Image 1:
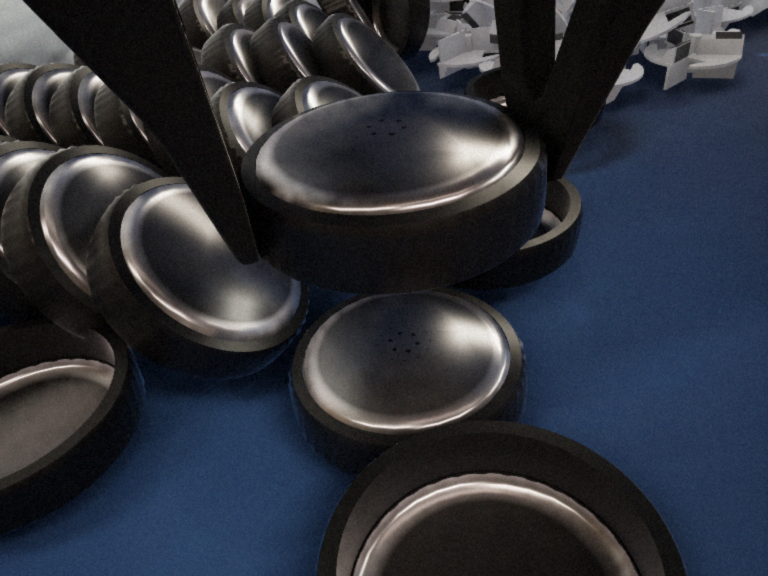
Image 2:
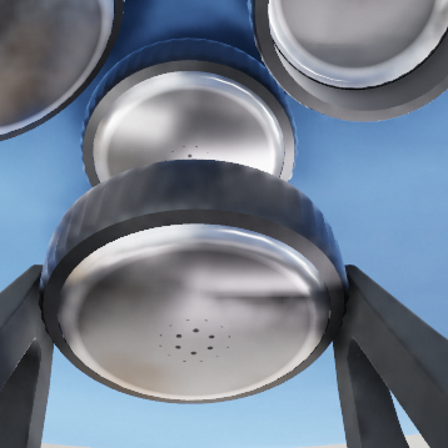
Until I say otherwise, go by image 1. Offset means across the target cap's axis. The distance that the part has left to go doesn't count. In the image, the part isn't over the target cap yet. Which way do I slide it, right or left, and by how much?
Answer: Left, 0.9 mm
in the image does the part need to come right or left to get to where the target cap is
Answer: left
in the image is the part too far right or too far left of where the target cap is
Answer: too far right
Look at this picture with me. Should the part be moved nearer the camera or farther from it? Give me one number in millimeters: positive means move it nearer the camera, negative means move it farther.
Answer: -1.7 mm
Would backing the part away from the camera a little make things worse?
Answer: No
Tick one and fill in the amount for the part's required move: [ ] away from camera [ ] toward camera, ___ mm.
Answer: Away from camera, 1.7 mm
